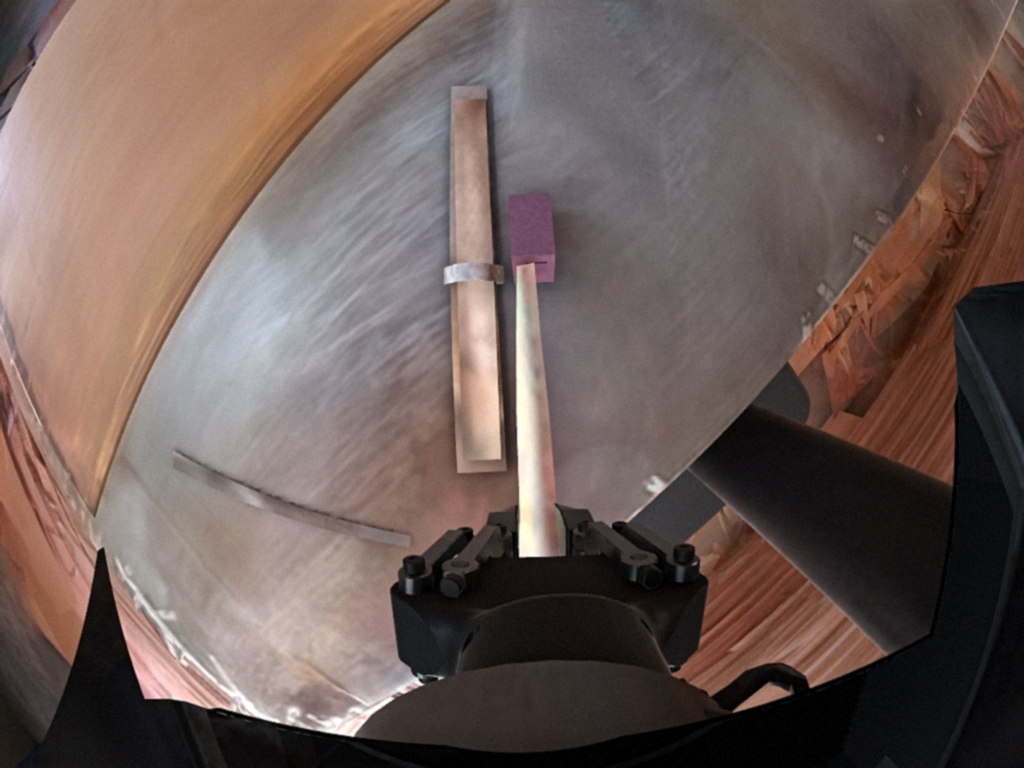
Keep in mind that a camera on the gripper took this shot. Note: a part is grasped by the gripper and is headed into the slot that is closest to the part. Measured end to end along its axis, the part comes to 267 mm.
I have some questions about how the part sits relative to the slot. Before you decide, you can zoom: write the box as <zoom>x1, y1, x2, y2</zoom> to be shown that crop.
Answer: <zoom>490, 220, 590, 320</zoom>
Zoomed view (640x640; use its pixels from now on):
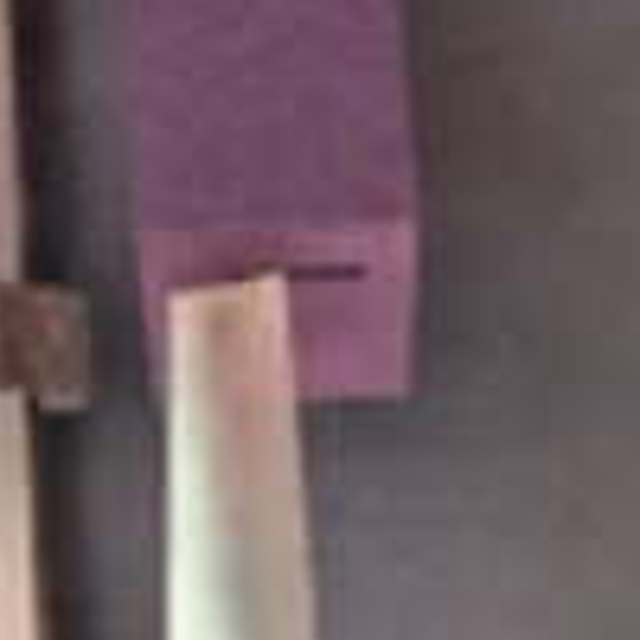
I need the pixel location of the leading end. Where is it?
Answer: (226, 285)
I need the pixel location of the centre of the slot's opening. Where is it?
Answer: (296, 274)
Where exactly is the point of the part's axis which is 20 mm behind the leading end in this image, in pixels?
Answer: (234, 441)
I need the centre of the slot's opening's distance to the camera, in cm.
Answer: 30.4 cm
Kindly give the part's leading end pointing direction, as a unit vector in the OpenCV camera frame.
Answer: [-0.02, -0.92, 0.39]
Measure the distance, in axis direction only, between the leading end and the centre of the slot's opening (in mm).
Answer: 1.1
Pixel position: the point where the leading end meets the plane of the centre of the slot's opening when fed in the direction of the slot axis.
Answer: (226, 276)
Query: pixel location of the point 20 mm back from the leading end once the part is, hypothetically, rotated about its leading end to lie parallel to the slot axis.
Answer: (236, 456)
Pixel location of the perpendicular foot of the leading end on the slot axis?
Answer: (296, 283)
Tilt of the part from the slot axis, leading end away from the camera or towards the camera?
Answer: Away
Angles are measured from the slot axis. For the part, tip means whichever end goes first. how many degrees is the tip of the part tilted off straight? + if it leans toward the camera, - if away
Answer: -9°
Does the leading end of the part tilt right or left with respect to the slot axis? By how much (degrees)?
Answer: 0°
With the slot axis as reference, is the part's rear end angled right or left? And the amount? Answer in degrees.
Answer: 0°
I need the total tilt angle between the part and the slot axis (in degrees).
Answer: 9
